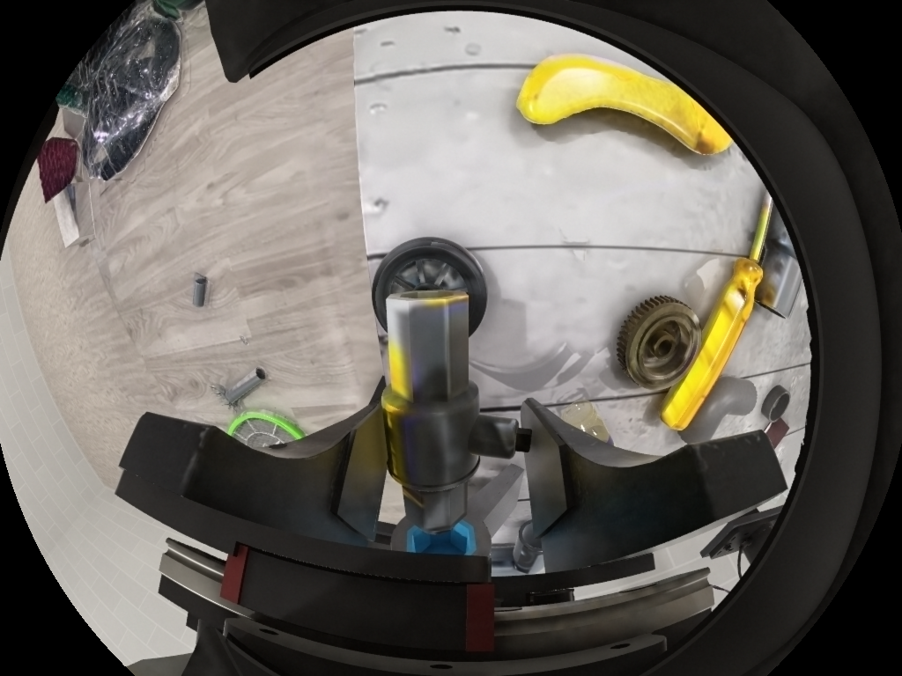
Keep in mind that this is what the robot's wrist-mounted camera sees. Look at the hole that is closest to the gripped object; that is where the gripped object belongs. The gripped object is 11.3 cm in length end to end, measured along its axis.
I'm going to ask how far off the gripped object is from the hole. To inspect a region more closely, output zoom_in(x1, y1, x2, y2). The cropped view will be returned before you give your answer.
zoom_in(280, 360, 580, 660)
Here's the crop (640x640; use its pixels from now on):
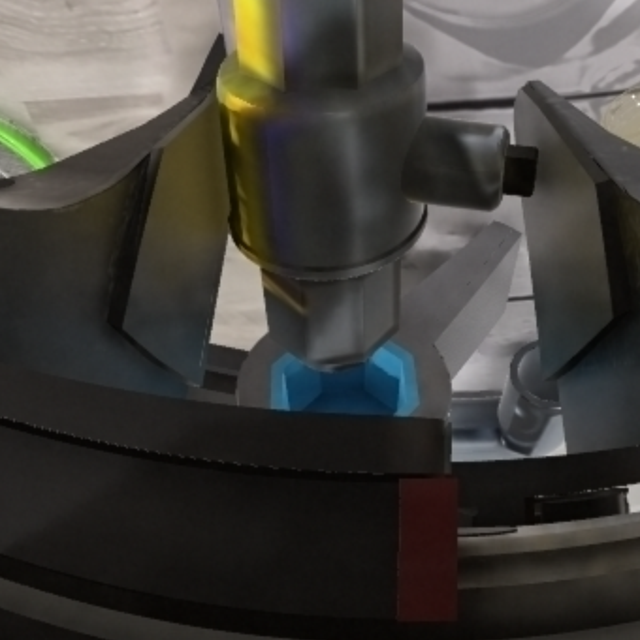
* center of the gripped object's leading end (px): [335, 339]

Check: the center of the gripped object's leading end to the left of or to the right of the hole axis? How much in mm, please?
2 mm left

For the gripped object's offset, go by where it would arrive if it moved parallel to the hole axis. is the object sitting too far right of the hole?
no

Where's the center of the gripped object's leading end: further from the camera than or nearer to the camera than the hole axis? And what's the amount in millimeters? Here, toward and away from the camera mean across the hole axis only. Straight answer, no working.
3 mm further

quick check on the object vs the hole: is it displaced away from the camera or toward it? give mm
away from the camera, 3 mm
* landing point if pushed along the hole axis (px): [336, 377]
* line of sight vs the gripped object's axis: 44 degrees
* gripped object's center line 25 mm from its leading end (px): [331, 264]
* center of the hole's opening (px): [343, 385]
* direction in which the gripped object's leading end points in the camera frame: [0.01, 0.97, 0.23]
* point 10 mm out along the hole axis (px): [343, 365]
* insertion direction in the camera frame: [-0.01, 0.93, 0.38]

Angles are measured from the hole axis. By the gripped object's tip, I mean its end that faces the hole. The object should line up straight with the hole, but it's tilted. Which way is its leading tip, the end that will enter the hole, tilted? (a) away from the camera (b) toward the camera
b

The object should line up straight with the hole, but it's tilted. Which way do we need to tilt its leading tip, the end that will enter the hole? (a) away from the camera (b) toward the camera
a
